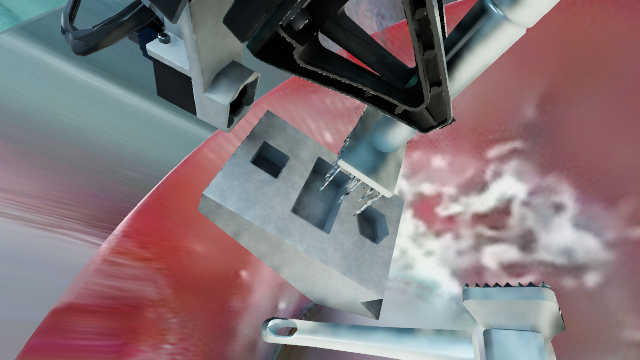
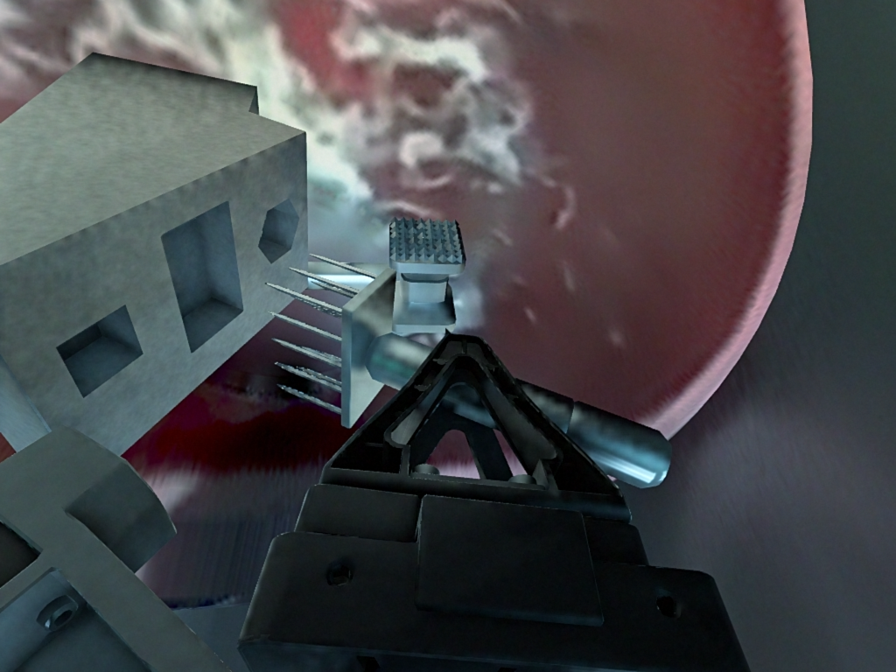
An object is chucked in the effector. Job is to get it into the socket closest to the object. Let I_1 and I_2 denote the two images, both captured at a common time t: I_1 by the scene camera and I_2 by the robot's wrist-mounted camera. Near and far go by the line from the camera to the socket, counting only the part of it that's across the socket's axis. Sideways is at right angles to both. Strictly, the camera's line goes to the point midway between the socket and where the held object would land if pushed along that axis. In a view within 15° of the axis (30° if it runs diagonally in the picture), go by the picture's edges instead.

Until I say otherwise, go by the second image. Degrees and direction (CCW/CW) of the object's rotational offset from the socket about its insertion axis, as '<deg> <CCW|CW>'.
3 CW

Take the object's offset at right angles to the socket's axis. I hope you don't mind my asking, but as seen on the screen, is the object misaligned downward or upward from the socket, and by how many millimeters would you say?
Downward, 2.6 mm

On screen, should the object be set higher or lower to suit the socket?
higher

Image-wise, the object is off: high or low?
Low

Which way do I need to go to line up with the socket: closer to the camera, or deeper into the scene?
Closer to the camera.

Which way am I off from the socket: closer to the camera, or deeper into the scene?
Deeper into the scene.

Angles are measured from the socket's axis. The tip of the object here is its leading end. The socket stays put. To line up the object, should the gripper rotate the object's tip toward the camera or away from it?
Rotate the tip 5° toward the camera.

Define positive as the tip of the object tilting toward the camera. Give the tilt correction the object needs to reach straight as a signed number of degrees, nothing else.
5

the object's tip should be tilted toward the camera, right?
yes
